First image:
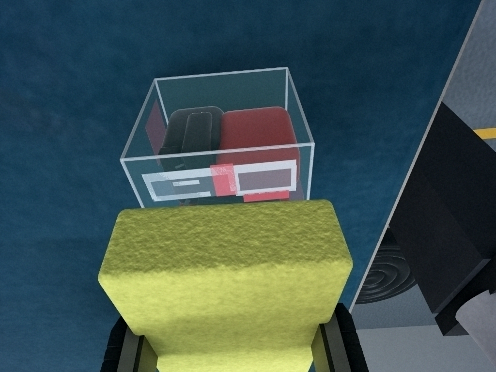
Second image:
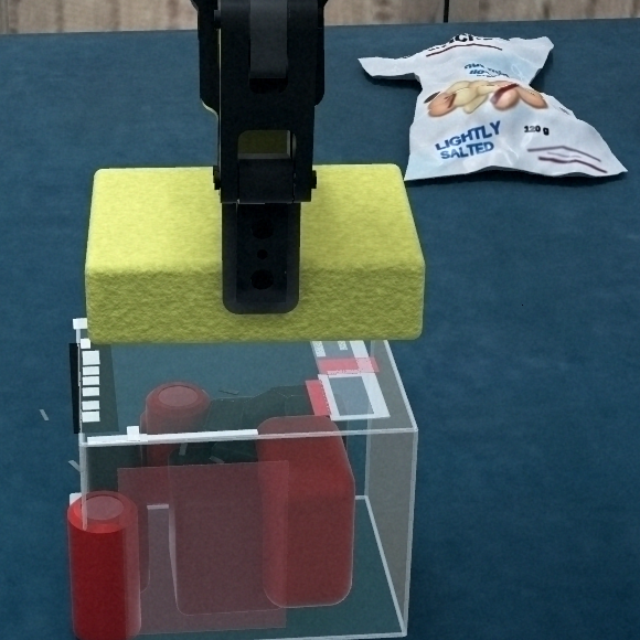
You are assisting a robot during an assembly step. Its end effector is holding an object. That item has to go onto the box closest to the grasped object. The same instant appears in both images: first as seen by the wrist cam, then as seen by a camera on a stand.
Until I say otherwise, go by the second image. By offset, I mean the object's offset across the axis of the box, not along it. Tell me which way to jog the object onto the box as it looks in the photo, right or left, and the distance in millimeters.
Left, 5.3 millimeters
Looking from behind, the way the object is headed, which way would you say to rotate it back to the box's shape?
Counterclockwise.
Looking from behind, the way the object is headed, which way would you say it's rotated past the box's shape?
Clockwise.
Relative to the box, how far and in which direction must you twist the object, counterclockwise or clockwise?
Twist it 4° counterclockwise.
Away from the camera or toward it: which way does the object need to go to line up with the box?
away
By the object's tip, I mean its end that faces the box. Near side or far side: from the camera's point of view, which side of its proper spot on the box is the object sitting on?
Near side
